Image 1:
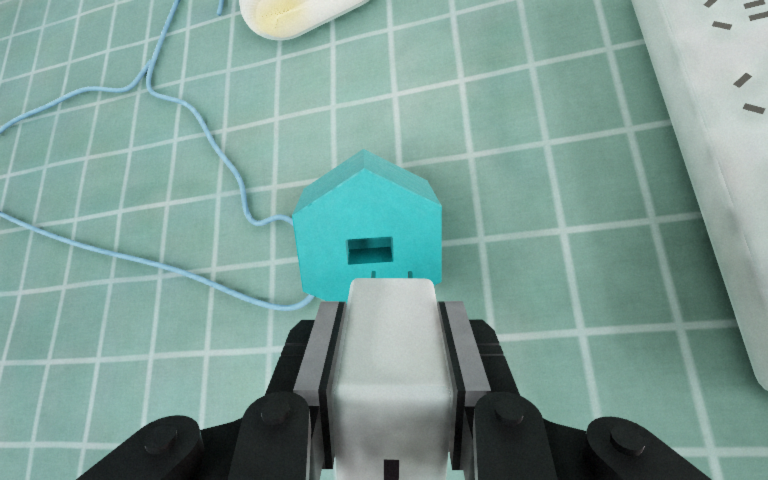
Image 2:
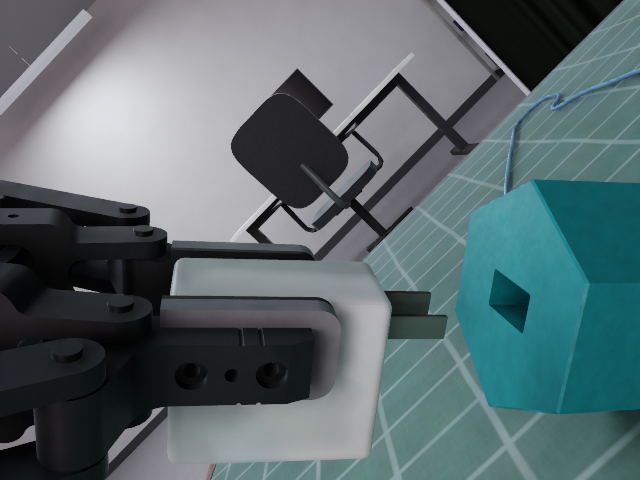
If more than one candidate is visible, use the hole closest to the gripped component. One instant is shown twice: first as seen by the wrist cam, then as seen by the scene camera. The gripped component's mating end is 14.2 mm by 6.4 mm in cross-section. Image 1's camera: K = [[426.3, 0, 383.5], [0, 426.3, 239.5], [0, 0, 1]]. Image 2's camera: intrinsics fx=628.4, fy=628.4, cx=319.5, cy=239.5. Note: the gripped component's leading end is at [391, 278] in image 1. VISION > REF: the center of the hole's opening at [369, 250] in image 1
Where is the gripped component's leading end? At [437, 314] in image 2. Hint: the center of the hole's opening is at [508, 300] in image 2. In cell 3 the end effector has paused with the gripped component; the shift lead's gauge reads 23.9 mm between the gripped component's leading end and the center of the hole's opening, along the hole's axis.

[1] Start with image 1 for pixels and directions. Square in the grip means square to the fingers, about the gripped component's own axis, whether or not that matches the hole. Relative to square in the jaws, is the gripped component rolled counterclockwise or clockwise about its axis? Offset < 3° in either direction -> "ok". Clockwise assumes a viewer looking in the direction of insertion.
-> ok

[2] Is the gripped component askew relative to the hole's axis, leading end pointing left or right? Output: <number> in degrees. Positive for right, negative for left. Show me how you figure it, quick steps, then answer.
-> Leading end at [391, 278]
50 mm back along its center line: [391, 376]
If it were straight, that would be at [406, 374]
The difference has a component of 14.2 px left
At about 4.11 px/mm, that's 14.2 / 4.11 = 3.5 mm
Its rear end leans asin(3.5 / 50) = 4° that way, so its leading end points right
Final answer: 4

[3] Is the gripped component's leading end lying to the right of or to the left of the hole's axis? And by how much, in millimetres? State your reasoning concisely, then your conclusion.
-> Leading end at [391, 278], hole at [369, 250]
Gap along the axis ≈ 23.9 mm
Pushed straight in, it lands at [387, 250]
Its miss has a component of 17.7 px right
Scale that way ≈ 2.49 px/mm
Offset = 17.7 / 2.49 = 7.1 mm
Final answer: Right, 7.1 mm

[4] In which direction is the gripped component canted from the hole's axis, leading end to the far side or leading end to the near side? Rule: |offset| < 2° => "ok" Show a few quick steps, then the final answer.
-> Leading end at [391, 278]
50 mm back along its center line: [391, 376]
If it were straight, that would be at [406, 374]
The difference has a component of 0.1 px to the near side
At about 3.27 px/mm, that's 0.1 / 3.27 = 0.0 mm
Its rear end leans asin(0.0 / 50) = 0° that way
Final answer: ok

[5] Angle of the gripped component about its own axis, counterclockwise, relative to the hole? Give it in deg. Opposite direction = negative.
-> -3

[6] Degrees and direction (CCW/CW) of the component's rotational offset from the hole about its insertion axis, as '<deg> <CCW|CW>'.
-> 3 CW
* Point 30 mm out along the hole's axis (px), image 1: [371, 287]
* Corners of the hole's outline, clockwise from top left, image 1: [345, 239], [392, 236], [394, 261], [347, 264]
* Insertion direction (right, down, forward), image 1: [-0.05, -0.39, 0.92]
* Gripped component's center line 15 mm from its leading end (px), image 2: [379, 314]
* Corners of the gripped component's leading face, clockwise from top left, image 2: [430, 290], [448, 316], [444, 340], [426, 312]
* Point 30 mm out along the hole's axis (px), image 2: [404, 301]
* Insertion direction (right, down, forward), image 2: [0.97, 0.01, 0.24]
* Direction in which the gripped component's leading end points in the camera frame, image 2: [0.98, 0.03, 0.17]
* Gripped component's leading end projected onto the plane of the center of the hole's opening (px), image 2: [521, 312]

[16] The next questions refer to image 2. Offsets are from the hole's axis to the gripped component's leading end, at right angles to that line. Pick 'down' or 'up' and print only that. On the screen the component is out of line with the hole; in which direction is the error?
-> down

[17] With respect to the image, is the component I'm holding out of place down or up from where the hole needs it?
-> down
